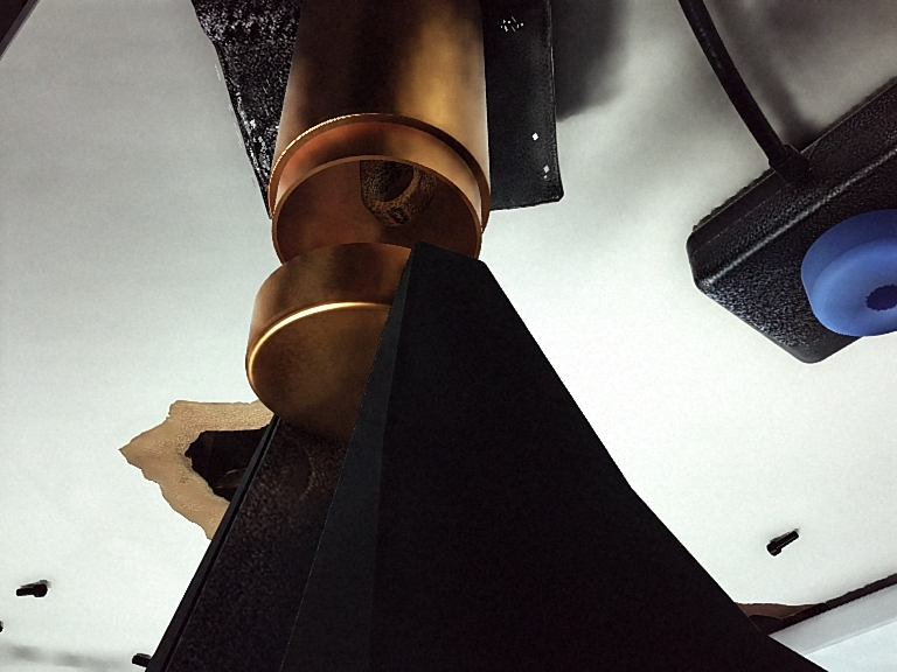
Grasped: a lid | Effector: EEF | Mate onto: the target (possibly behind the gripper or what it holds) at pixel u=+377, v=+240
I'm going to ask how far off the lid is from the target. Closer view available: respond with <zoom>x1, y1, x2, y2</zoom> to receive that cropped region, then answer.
<zoom>150, 30, 570, 450</zoom>
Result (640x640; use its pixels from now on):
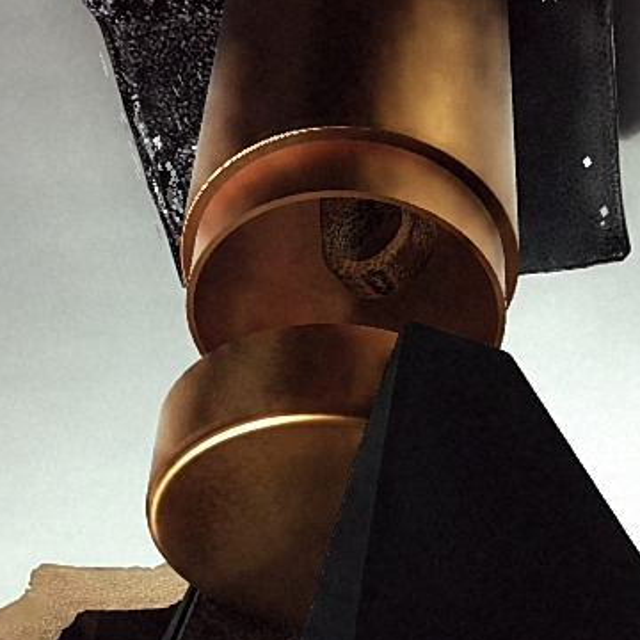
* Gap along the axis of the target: 10.2 mm
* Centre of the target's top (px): [346, 319]
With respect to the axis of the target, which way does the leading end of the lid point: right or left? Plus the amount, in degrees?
0°
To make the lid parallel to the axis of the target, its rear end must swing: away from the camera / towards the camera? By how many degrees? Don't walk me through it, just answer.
4° towards
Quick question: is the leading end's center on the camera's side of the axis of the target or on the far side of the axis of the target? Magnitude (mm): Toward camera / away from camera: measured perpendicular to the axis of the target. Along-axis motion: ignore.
6.6 mm to the far side
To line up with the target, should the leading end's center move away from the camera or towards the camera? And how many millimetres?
6.6 mm towards
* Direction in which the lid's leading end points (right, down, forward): [0.00, -0.78, 0.62]
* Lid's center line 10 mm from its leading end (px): [332, 531]
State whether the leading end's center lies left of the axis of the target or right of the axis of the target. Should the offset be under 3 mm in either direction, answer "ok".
ok
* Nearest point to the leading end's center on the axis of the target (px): [341, 395]
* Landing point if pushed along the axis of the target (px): [342, 369]
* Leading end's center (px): [337, 445]
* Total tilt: 4°
